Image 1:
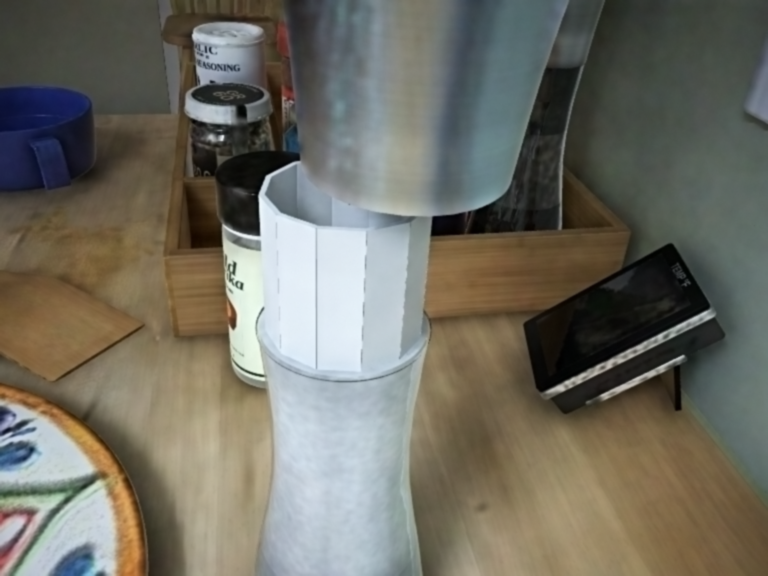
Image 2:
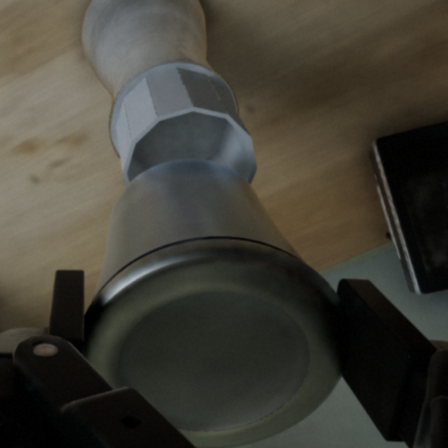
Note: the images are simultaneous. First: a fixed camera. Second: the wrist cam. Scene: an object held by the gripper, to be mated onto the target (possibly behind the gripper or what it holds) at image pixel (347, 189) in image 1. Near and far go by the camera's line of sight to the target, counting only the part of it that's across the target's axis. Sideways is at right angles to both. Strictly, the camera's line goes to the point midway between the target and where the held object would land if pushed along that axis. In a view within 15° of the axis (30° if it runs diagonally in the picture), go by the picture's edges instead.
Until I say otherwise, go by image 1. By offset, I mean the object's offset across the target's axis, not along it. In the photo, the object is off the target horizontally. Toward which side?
The right side
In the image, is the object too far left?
No
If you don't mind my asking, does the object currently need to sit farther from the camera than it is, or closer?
farther
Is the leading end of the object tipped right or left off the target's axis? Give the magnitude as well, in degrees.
1 degree left
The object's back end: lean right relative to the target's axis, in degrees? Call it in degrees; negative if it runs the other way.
1
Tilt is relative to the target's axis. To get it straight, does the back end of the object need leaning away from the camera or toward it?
Away from the camera
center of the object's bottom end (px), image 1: (406, 164)
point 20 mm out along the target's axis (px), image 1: (349, 108)
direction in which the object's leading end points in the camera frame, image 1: [-0.07, 0.81, 0.58]
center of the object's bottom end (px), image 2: (185, 226)
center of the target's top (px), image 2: (189, 171)
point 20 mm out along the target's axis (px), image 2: (200, 200)
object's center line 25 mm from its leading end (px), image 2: (194, 272)
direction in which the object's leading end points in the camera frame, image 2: [0.04, -0.55, 0.84]
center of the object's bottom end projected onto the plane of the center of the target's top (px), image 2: (180, 211)
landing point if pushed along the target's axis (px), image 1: (403, 203)
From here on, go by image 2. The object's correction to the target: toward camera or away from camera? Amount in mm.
Toward camera, 13.2 mm.
